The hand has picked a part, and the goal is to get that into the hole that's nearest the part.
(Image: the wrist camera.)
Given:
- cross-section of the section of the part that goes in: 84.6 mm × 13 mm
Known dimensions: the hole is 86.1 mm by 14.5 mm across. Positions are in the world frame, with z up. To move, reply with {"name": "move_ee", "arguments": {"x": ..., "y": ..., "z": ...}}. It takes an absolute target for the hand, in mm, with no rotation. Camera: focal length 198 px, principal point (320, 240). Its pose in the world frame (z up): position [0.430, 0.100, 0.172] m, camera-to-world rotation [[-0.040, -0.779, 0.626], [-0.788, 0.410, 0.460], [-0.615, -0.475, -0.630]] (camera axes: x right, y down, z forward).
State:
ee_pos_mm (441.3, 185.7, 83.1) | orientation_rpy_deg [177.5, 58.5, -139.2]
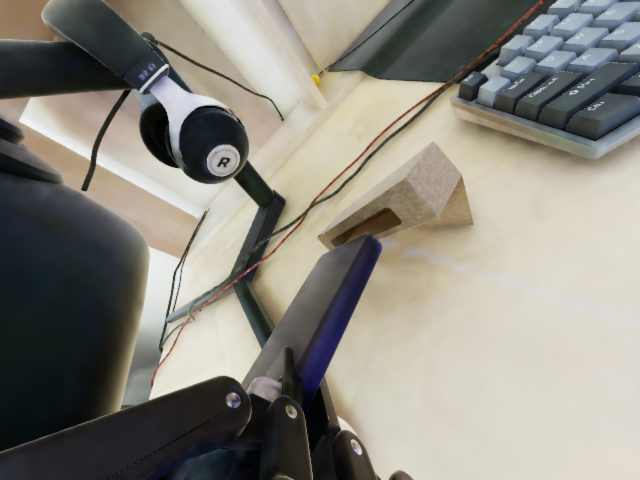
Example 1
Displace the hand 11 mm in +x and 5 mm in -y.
{"name": "move_ee", "arguments": {"x": 452.3, "y": 180.7, "z": 83.1}}
